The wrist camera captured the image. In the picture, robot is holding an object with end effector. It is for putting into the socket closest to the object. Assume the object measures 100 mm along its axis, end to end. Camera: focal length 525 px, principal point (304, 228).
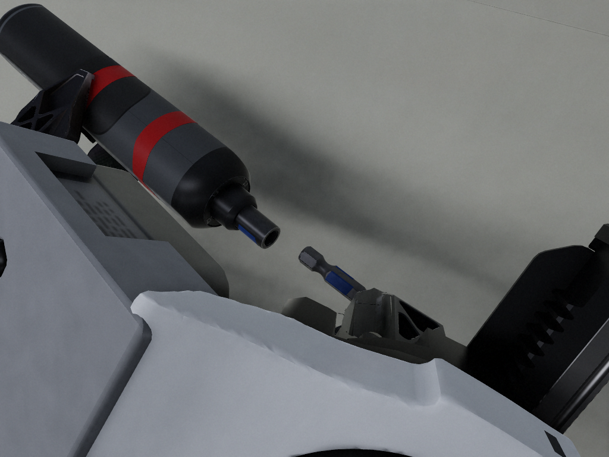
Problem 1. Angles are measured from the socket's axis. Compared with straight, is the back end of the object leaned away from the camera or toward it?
Away from the camera
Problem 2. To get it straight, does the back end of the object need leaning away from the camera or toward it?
Toward the camera
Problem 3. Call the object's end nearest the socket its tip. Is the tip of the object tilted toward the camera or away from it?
toward
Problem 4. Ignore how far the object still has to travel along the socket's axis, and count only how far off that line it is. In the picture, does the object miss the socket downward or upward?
It misses upward in the picture.
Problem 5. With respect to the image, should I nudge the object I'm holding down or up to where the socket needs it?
down
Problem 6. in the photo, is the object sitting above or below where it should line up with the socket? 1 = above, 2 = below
1
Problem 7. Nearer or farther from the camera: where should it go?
farther
